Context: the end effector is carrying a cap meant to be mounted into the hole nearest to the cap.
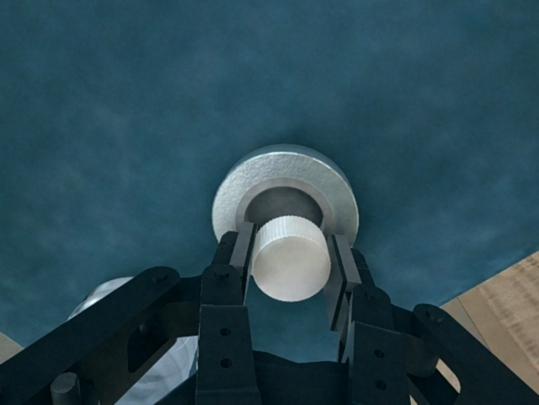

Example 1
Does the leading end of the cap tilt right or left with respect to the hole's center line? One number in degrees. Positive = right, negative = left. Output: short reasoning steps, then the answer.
Leading end at (289, 248)
10 mm back along its center line: (290, 260)
If it were straight, that would be at (288, 261)
The difference has a component of 2.3 px right
At about 2.39 px/mm, that's 2.3 / 2.39 = 1.0 mm
Its tail end leans asin(1.0 / 10) = 6° that way, so its leading end points left
Answer: -6

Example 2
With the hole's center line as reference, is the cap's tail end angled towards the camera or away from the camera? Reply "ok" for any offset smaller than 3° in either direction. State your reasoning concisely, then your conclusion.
If it were straight, the cap would be seen about 31° from end-on
It's seen about 30° from end-on
Its tail end leans 31 - 30 = 1° towards the camera, so its leading end points away from the camera
Answer: ok

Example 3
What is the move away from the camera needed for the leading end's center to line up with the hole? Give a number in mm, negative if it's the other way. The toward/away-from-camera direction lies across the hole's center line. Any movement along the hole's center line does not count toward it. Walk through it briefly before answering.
Leading end at (289, 248), hole at (283, 223)
Gap along the axis ≈ 6.0 mm
Pushed straight in, it lands at (289, 241)
Its miss has a component of 17.3 px away from the camera
Scale that way ≈ 1.93 px/mm
Offset = 17.3 / 1.93 = 9.0 mm
Answer: -9.0

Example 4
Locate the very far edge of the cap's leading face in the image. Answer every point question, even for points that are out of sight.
(285, 279)

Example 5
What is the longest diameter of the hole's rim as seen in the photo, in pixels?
80 px

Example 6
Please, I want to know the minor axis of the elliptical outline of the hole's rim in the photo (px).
71 px

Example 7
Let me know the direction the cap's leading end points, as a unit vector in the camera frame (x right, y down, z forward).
[0.00, -0.38, 0.93]

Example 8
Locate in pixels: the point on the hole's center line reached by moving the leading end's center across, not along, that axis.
(282, 230)
